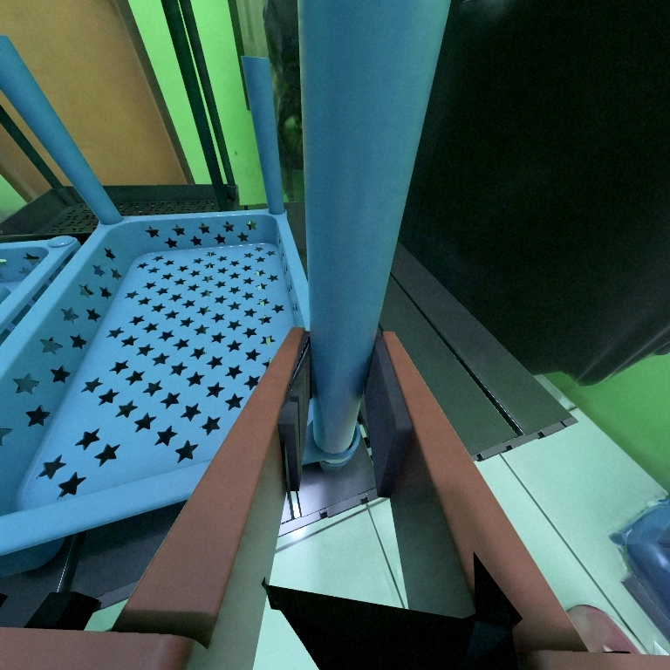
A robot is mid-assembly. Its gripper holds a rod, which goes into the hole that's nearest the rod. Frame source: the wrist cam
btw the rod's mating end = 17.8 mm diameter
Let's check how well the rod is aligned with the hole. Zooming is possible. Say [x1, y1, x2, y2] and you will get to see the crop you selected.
[210, 300, 430, 520]
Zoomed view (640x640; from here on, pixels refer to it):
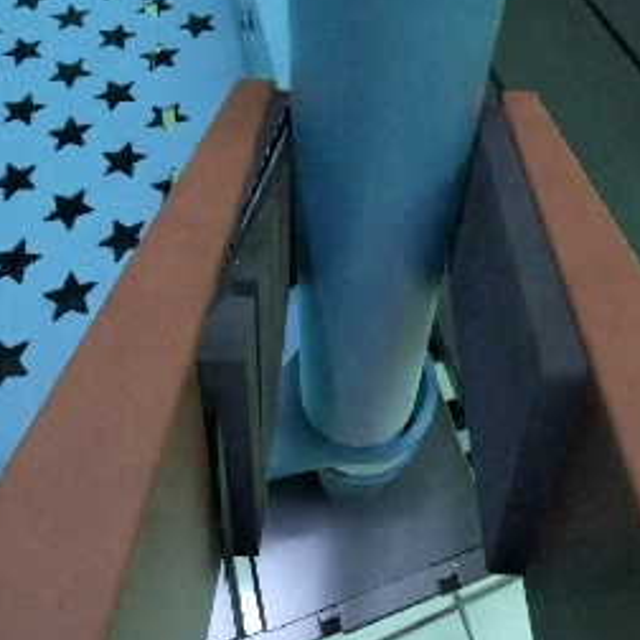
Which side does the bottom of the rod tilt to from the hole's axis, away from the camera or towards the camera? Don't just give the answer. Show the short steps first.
If it were straight, the rod would be seen about 16° from end-on
It's seen about 29° from end-on
Its tail end leans 29 - 16 = 13° away from the camera, so its bottom points towards the camera
Answer: towards
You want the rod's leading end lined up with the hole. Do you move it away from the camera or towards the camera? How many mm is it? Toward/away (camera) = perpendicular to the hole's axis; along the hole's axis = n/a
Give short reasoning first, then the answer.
Bottom at (358, 392), hole at (368, 380)
Gap along the axis ≈ 6.2 mm
Pushed straight in, it lands at (356, 403)
Its miss has a component of 24.6 px towards the camera
Scale that way ≈ 6.39 px/mm
Offset = 24.6 / 6.39 = 3.8 mm
Answer: away, 3.8 mm
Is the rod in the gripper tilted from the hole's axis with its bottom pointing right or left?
right
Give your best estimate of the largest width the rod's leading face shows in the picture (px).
113 px
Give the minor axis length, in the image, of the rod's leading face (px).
108 px
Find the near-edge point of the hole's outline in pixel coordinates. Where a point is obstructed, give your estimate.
(357, 444)
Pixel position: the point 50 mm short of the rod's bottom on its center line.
(380, 147)
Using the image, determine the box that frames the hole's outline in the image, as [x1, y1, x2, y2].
[310, 323, 426, 445]
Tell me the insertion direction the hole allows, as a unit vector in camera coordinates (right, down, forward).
[-0.05, 0.64, 0.77]
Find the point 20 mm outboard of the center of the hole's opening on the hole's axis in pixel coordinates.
(377, 337)
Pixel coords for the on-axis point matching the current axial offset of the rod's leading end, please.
(370, 368)
